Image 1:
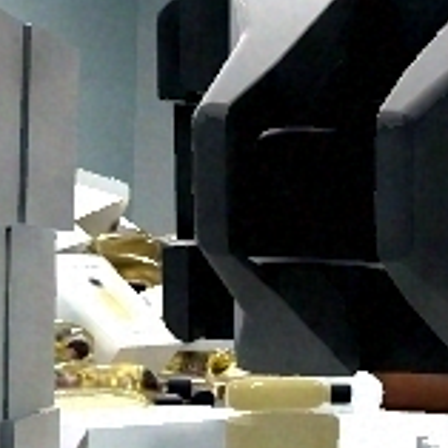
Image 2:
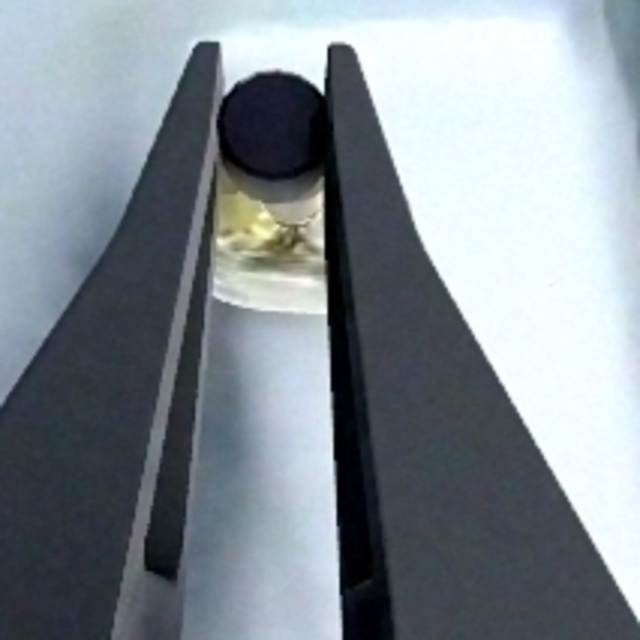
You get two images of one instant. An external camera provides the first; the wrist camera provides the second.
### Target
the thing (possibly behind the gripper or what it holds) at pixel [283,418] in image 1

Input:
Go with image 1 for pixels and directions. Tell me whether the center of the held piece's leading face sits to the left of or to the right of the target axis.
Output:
Right
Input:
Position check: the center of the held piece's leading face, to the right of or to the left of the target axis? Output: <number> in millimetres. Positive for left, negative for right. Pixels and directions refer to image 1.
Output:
-3.6
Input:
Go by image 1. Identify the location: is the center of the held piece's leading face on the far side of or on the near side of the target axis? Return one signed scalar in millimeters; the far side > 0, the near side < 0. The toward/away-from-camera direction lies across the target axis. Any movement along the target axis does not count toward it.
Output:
2.0
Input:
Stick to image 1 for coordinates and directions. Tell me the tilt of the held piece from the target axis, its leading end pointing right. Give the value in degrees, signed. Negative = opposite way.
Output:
-1
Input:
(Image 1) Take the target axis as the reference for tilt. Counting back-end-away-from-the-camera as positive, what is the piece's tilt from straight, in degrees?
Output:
2 degrees
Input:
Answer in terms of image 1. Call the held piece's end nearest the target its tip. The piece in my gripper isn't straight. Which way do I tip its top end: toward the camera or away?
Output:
Toward the camera.
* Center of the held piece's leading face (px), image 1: (322, 266)
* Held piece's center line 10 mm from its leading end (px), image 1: (326, 176)
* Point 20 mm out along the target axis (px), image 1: (288, 231)
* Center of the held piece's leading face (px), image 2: (274, 151)
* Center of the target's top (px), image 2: (294, 165)
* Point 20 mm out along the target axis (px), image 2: (296, 123)
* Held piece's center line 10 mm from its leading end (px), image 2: (274, 130)
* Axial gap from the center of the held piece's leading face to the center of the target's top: 16.4 mm
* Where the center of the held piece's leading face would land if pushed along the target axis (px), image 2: (275, 183)
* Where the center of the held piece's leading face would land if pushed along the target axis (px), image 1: (317, 415)
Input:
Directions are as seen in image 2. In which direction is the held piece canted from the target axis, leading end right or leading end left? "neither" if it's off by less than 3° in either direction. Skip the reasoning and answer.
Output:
neither
